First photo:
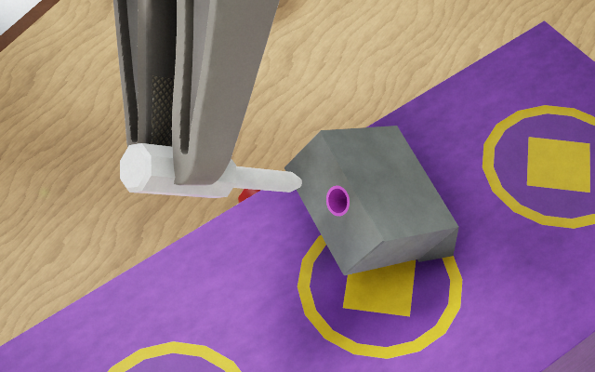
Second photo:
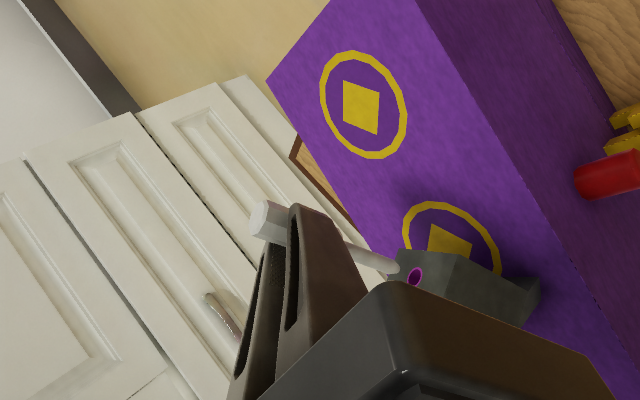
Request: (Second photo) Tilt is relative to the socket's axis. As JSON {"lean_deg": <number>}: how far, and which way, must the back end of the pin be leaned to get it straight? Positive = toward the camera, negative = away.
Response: {"lean_deg": -7}
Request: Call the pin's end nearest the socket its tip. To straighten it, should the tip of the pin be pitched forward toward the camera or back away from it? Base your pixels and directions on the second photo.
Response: The tip should be pitched forward toward the camera.
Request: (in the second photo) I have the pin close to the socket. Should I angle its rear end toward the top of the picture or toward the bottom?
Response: Top
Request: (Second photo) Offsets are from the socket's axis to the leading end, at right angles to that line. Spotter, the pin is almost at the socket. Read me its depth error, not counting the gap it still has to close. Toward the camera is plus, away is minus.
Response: +7.3 mm
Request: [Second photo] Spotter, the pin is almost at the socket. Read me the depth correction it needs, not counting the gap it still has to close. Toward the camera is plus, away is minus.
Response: -7.3 mm
